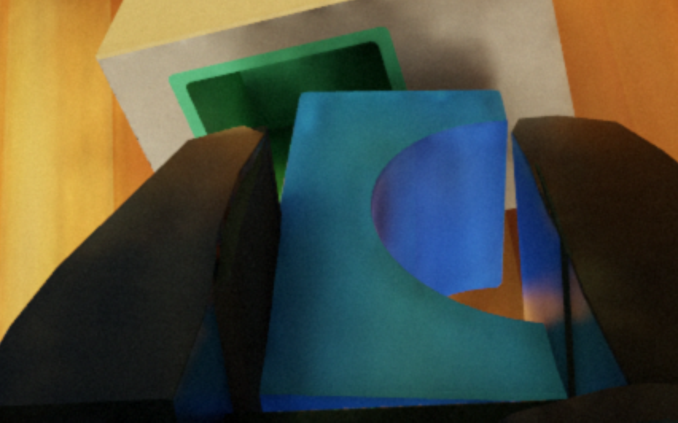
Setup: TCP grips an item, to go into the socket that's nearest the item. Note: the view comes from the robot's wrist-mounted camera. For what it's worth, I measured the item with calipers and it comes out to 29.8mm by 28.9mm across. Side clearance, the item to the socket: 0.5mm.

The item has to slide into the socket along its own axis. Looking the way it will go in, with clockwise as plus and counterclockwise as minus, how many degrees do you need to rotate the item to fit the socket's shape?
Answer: -13.6°
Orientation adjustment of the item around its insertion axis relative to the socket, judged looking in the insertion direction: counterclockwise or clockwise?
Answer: counterclockwise
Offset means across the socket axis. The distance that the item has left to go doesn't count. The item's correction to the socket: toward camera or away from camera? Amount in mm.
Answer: Toward camera, 2.3 mm.
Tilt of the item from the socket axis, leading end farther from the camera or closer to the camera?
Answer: Farther
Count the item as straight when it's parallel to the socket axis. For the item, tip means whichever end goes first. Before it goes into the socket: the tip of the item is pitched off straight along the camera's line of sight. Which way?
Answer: Away from the lens
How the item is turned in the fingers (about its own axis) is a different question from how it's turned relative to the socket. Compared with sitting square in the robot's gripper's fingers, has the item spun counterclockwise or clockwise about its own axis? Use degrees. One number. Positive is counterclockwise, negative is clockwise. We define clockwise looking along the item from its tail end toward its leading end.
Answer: -4.8
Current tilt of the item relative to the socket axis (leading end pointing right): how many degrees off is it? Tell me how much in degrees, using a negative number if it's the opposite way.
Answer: +0.8
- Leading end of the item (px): (400, 171)
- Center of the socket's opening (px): (307, 138)
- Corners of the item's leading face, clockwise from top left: (299, 89), (501, 87), (495, 249), (309, 247)
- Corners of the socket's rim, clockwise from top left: (183, 83), (376, 40), (424, 190), (247, 223)
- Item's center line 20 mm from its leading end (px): (402, 250)
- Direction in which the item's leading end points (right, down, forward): [0.09, -0.40, 0.91]
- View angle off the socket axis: 38.2°
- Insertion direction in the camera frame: [0.08, -0.53, 0.85]
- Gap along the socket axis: 4.2 mm
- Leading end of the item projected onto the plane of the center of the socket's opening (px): (399, 154)
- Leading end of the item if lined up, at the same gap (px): (305, 155)
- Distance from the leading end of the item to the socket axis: 15.0 mm
